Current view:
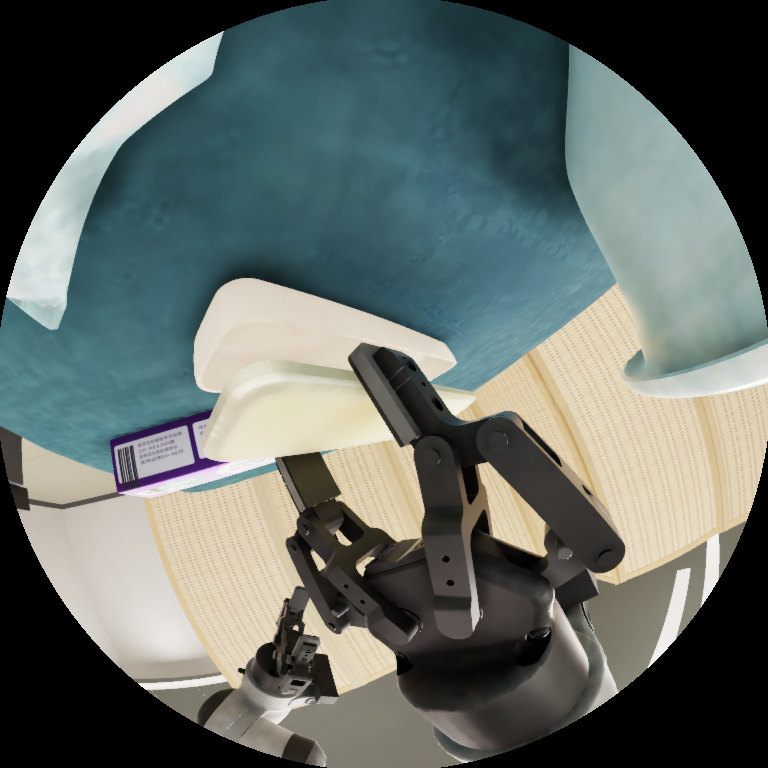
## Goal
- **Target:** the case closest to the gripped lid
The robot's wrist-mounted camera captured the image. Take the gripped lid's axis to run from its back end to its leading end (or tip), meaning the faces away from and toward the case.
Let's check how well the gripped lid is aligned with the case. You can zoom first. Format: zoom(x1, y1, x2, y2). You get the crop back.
zoom(200, 110, 660, 570)
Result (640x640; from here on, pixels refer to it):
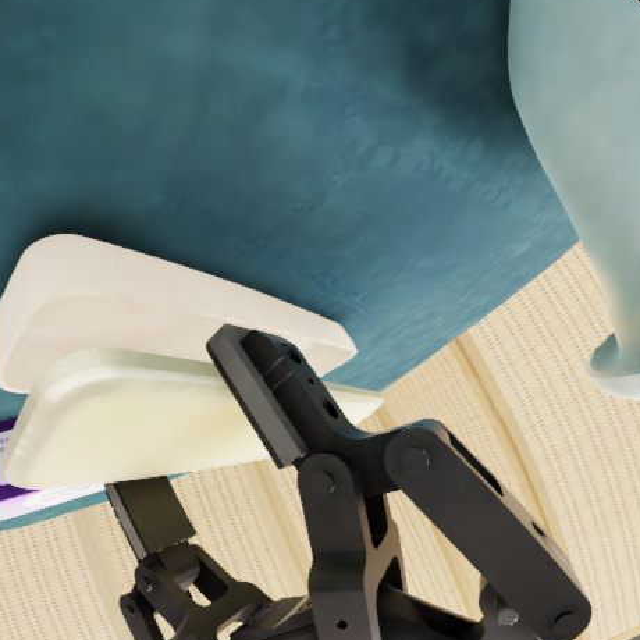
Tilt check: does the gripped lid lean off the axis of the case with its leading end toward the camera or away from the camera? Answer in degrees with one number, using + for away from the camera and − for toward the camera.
7
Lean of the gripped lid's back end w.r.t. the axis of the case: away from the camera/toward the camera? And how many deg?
Toward, 7°
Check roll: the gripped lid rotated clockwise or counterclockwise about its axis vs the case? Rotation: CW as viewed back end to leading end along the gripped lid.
Clockwise
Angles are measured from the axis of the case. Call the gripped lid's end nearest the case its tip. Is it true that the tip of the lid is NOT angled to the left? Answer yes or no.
no
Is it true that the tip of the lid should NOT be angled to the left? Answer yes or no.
yes
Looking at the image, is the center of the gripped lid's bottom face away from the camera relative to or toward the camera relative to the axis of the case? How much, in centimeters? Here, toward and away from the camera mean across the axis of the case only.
0.0 cm
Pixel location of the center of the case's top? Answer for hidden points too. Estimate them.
(242, 363)
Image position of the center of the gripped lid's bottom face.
(268, 420)
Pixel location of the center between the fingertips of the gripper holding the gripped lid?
(174, 410)
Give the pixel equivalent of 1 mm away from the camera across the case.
0.8
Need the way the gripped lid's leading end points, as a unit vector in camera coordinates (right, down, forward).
[-0.47, -0.79, 0.39]
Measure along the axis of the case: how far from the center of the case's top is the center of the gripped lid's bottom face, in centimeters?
2.6 cm
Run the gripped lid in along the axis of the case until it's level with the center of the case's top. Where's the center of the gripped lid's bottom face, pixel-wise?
(242, 363)
